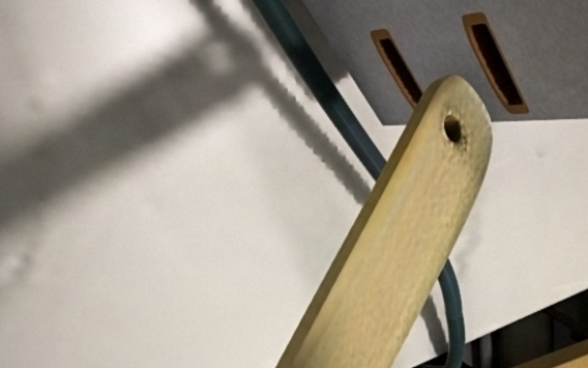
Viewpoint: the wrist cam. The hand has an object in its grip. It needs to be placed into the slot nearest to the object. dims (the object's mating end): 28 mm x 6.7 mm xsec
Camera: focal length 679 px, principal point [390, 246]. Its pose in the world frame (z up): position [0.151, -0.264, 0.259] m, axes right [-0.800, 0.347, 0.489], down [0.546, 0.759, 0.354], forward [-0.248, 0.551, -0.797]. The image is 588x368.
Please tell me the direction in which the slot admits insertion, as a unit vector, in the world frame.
[-0.92, -0.17, -0.36]
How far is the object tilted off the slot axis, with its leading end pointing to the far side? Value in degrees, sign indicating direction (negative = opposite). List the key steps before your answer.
Leading end at [471, 98]
50 mm back along its center line: [407, 229]
If it were straight, that would be at [380, 231]
The difference has a component of 13.9 px to the near side
At about 1.81 px/mm, that's 13.9 / 1.81 = 7.7 mm
Its tail end leans asin(7.7 / 50) = 9° that way, so its leading end points to the far side
Answer: 9
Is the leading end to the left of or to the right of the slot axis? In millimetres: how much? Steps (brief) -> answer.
Leading end at [471, 98], slot at [494, 66]
Gap along the axis ≈ 13.6 mm
Pushed straight in, it lands at [492, 66]
Its miss has a component of 1.5 px left
Scale that way ≈ 3.47 px/mm
Offset = 1.5 / 3.47 = 0.4 mm
Answer: Left, 0.4 mm
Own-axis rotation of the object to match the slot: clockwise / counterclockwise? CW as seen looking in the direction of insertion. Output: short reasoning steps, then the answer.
Across its leading end, its midline runs from [457, 77] to [484, 117]
Matched to the slot, that would run from [460, 77] to [481, 118]
So it's rolled about 7° counterclockwise
Answer: Clockwise
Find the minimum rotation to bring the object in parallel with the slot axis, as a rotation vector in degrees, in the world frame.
[-2, 10, 1]
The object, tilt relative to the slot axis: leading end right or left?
Left
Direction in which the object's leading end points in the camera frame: [0.37, -0.75, 0.55]
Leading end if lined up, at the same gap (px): [473, 98]
